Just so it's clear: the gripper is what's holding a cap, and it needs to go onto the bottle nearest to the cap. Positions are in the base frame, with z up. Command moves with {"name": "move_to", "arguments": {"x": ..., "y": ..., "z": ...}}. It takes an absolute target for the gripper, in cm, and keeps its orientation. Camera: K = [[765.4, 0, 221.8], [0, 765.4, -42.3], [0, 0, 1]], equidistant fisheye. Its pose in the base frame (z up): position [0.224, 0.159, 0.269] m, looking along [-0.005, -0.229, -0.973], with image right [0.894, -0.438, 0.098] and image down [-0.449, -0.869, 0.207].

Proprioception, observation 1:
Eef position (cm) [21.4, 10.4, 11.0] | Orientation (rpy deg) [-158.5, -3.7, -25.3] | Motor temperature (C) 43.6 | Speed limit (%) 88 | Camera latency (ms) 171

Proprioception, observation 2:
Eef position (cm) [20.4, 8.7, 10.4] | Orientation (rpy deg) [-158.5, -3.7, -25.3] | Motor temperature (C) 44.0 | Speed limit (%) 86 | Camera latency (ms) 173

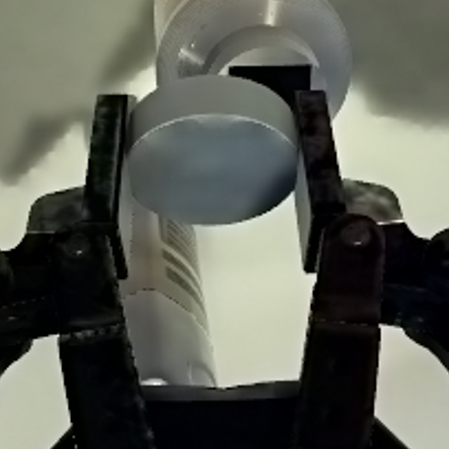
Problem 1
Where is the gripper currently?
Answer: [20.4, 8.7, 10.4]

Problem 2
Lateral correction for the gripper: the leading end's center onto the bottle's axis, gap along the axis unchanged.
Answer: {"name": "move_to", "arguments": {"x": 21.9, "y": 8.1, "z": 10.4}}
